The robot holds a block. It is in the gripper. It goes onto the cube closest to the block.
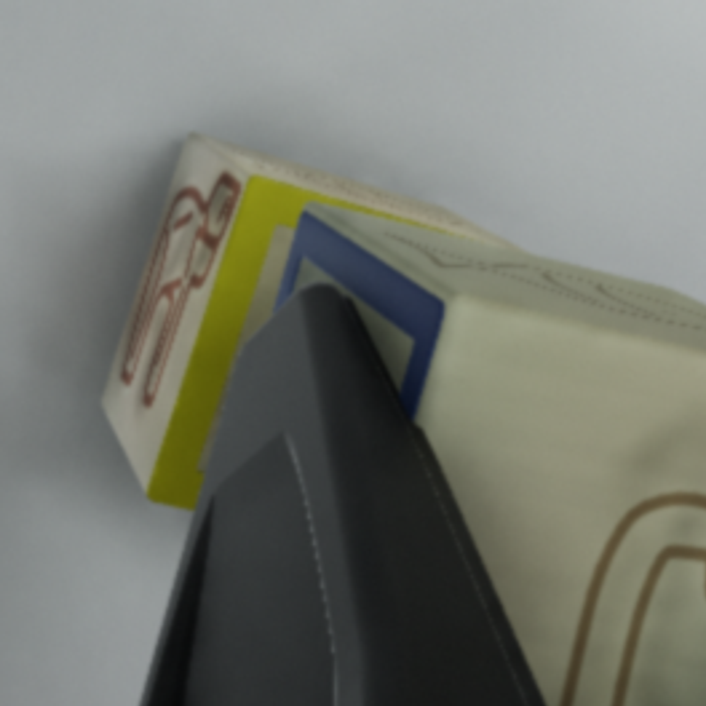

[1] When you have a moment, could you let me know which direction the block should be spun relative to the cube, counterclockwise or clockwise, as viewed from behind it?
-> Clockwise
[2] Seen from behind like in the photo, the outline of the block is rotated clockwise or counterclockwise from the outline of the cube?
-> counterclockwise
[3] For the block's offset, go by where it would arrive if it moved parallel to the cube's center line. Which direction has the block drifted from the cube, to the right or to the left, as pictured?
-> It has drifted to the left.
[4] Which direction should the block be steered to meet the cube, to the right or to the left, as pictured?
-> It should be steered to the right.
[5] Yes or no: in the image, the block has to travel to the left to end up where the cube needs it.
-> No
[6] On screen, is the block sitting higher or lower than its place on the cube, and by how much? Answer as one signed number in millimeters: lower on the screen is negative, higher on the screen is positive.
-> +4.1 mm
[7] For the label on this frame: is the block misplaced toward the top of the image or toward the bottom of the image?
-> Top
